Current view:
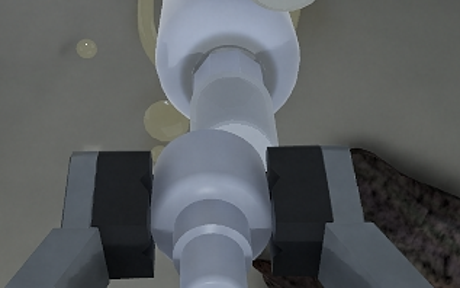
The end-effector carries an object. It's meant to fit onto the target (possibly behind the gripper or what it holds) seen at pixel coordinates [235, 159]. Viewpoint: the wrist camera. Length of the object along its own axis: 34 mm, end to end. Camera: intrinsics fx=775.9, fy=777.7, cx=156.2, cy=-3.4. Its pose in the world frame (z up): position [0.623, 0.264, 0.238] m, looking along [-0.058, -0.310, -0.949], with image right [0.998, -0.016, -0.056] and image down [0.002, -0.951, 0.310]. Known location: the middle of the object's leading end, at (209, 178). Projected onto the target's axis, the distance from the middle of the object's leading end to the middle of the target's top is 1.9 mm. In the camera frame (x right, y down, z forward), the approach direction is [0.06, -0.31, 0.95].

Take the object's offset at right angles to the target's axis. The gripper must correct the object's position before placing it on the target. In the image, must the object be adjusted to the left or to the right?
To the right
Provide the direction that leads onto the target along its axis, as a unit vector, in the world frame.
[0.00, 0.00, -1.00]
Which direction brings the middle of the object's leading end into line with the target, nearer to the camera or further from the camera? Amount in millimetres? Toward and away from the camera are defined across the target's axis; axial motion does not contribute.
nearer, 3 mm
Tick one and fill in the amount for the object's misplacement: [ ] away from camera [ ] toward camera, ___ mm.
Away from camera, 3 mm
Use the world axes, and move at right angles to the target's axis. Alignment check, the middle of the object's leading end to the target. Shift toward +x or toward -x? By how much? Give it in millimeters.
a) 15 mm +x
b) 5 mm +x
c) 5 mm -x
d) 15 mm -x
b
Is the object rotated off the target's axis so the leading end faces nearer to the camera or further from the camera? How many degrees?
nearer, 2.8°
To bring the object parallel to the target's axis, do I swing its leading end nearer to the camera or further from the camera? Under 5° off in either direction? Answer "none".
none
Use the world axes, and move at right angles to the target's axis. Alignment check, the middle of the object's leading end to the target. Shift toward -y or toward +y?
+y
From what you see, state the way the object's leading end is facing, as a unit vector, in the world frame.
[-0.01, 0.05, -1.00]
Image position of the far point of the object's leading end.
(211, 225)
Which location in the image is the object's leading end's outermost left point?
(153, 180)
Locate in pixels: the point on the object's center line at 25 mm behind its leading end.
(212, 265)
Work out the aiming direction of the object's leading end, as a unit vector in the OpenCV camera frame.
[0.04, -0.36, 0.93]
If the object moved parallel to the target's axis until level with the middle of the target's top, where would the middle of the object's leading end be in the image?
(209, 172)
